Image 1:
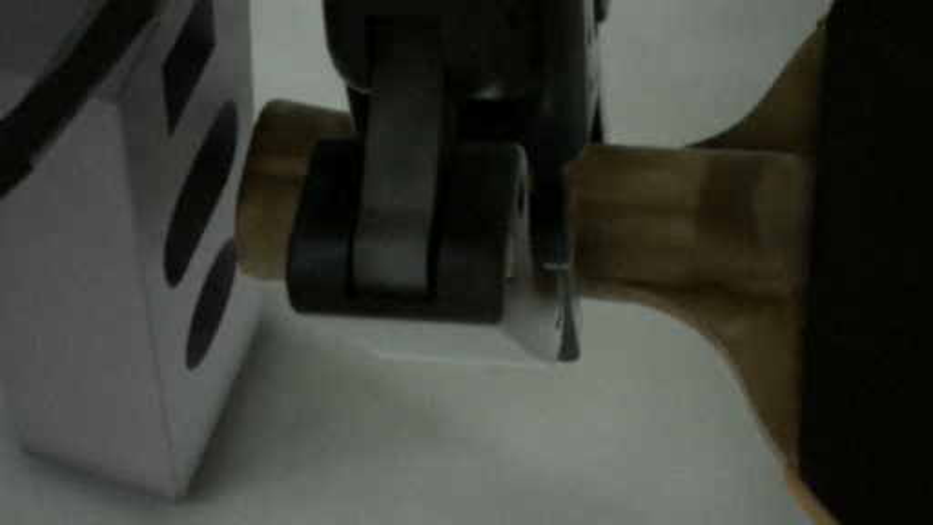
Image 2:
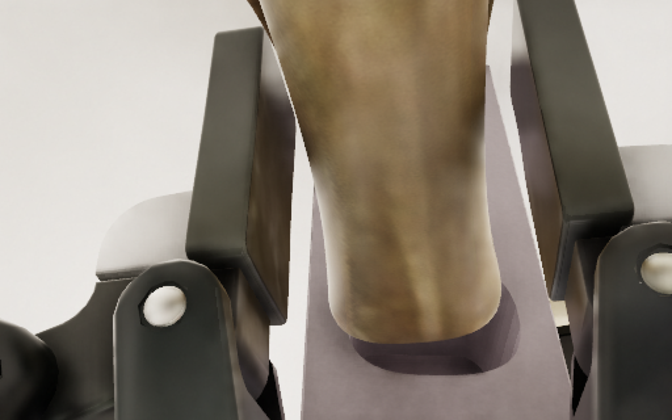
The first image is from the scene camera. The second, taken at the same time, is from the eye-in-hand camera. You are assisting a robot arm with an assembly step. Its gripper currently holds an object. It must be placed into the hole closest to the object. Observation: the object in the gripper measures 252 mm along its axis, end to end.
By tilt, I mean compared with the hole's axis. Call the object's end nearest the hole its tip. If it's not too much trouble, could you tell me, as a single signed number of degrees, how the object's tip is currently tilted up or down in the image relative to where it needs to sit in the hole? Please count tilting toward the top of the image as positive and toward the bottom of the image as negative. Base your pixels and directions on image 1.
-12°
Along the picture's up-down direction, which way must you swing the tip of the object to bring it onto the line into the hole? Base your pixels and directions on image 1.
Upward
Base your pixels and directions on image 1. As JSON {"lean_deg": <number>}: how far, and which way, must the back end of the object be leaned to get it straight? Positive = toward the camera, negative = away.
{"lean_deg": -4}
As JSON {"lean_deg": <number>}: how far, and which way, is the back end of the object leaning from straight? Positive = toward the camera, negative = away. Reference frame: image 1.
{"lean_deg": 4}
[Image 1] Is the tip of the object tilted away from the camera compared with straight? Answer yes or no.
yes
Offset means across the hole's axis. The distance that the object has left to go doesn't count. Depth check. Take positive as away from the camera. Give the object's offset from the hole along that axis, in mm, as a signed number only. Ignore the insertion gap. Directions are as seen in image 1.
+2.4
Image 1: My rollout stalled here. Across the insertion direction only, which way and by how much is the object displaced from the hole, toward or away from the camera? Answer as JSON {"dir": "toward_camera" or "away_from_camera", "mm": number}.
{"dir": "away_from_camera", "mm": 2.4}
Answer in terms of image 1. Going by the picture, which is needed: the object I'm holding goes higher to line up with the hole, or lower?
lower
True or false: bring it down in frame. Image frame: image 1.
True
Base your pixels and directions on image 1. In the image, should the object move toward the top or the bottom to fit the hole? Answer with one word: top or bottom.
bottom
